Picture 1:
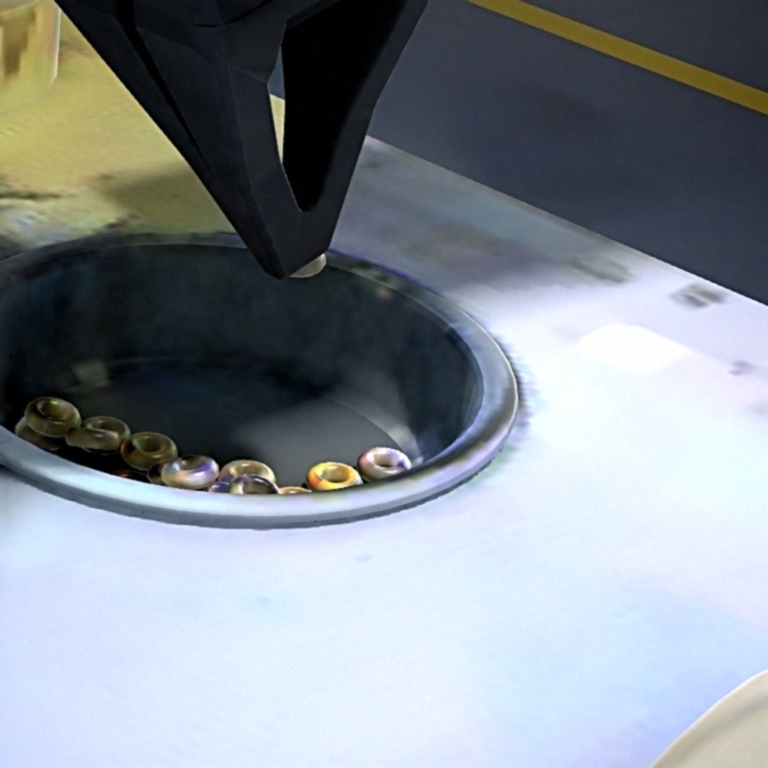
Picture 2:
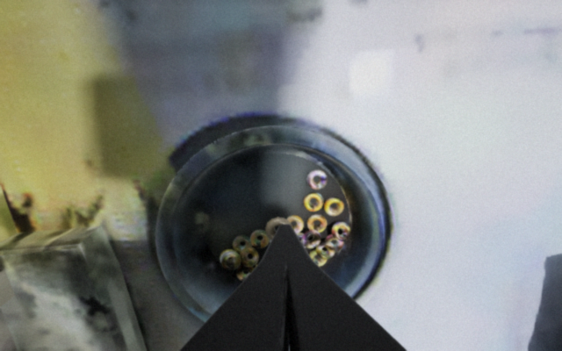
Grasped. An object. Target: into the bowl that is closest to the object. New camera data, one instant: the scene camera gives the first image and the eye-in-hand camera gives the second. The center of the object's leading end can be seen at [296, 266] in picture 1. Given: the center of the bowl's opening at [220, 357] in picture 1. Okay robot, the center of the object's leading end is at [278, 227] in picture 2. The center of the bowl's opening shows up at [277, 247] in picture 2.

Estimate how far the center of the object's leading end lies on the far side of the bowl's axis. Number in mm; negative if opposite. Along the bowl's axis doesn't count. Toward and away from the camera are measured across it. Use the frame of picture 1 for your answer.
12.9
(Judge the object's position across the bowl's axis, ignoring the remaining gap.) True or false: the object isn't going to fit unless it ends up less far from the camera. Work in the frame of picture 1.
True
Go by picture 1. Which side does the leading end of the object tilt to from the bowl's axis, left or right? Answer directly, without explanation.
right
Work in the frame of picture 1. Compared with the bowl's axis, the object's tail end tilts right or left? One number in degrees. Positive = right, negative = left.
-2
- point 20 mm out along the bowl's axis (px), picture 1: [229, 264]
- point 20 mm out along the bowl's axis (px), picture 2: [278, 272]
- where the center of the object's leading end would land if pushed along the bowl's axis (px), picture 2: [278, 213]
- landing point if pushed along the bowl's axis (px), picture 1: [289, 334]
